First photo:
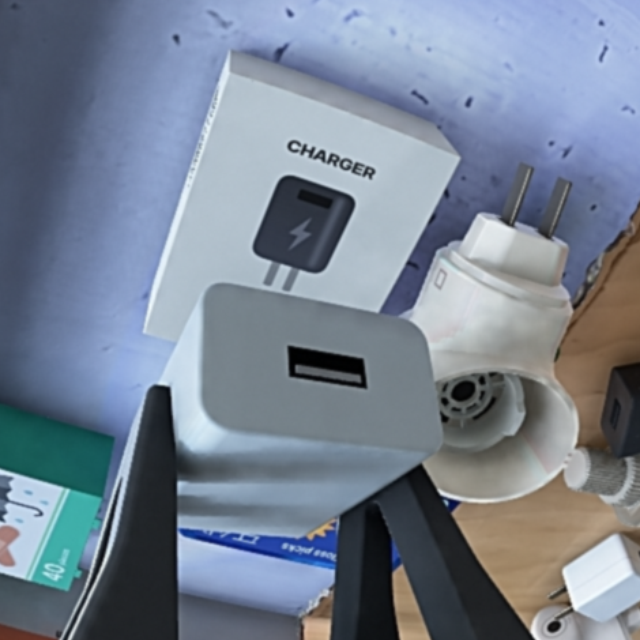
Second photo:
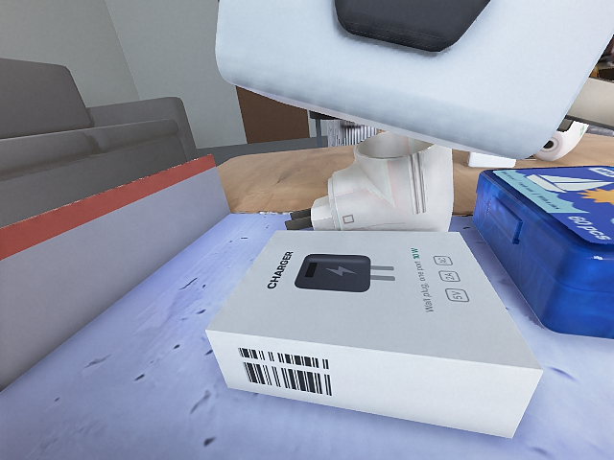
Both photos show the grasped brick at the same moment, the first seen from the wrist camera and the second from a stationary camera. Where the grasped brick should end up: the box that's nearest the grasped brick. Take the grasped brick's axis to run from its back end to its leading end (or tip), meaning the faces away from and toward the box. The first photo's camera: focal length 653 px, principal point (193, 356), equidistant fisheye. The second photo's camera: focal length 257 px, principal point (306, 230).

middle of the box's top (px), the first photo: (292, 249)
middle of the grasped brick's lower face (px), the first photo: (267, 370)
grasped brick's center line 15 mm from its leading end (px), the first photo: (269, 445)
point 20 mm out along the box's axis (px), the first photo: (299, 296)
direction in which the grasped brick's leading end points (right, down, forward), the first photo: [0.02, -0.86, 0.51]
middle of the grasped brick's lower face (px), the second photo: (364, 122)
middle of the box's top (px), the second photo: (355, 271)
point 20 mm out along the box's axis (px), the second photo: (353, 213)
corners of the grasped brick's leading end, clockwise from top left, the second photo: (214, 78), (533, 163), (451, 148), (283, 103)
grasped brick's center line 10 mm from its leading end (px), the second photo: (381, 69)
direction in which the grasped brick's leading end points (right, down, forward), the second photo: [-0.24, 0.89, 0.39]
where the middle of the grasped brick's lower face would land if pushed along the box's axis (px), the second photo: (365, 286)
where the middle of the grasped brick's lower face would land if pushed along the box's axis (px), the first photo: (261, 252)

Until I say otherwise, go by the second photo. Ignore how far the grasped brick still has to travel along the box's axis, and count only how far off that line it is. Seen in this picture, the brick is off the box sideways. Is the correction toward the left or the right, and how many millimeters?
Toward the left, 3 mm

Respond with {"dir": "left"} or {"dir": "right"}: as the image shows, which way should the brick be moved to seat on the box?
{"dir": "left"}

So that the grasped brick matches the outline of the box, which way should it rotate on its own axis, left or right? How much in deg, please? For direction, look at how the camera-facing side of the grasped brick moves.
0°

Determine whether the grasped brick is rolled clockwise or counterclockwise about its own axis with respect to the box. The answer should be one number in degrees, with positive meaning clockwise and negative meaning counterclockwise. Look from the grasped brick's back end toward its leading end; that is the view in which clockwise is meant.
0

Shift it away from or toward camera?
Away

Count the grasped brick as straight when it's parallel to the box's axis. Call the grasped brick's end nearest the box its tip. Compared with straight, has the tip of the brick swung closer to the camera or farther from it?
closer

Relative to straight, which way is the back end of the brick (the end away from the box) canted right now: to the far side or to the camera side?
Far side

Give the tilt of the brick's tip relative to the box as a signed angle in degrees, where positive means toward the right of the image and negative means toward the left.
-19°

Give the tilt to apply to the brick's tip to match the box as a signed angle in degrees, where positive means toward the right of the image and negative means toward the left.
+19°
